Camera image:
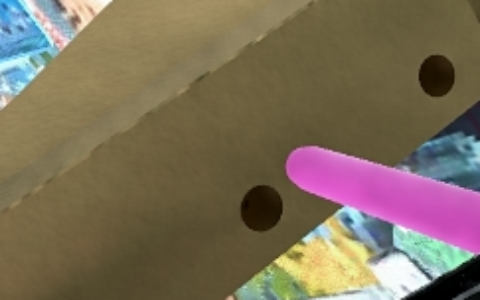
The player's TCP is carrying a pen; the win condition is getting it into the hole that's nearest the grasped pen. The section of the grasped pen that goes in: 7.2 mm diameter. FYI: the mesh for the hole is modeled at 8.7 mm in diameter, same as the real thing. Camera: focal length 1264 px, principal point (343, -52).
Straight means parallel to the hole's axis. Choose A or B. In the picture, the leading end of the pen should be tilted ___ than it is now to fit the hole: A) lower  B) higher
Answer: A

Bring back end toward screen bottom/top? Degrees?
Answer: Toward screen top, 3°

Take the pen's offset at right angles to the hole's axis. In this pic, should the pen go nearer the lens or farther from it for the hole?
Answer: Farther

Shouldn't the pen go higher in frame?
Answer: No

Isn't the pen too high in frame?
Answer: Yes

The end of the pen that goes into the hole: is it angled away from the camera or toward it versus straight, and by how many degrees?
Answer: Away from the camera, 4°

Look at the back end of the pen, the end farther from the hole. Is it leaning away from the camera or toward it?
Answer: Toward it
